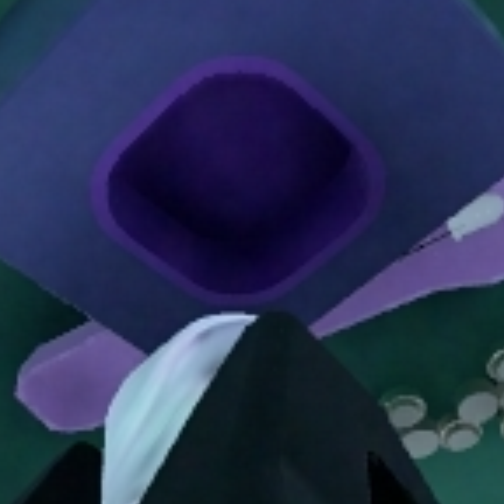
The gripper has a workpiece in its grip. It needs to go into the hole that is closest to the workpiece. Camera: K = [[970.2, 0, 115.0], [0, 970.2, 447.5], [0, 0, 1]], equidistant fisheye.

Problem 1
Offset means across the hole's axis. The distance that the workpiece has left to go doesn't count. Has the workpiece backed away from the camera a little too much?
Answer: Yes
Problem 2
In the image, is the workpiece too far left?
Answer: Yes
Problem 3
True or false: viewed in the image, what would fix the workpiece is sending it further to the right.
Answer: True
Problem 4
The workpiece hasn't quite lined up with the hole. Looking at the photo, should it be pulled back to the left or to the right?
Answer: It should be pulled back to the right.
